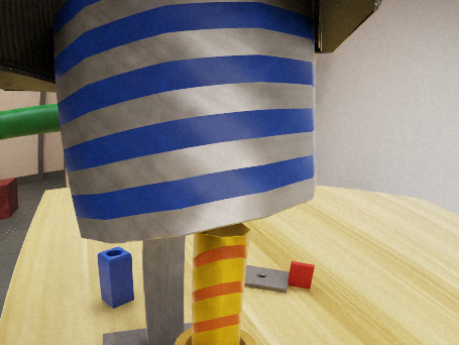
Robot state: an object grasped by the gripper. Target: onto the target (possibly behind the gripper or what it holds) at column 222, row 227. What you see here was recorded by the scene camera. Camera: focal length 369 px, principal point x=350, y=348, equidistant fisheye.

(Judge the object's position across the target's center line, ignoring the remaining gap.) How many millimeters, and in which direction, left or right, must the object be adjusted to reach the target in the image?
5.7 mm, right

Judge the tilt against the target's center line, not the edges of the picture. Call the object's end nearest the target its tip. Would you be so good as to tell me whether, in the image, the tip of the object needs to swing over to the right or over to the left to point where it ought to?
It needs to swing 12° over to the left.

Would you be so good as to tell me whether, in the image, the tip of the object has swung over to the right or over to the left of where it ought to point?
It has swung 12° over to the right.

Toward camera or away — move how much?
3.9 mm away from the camera.

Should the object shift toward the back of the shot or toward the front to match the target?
Toward the back
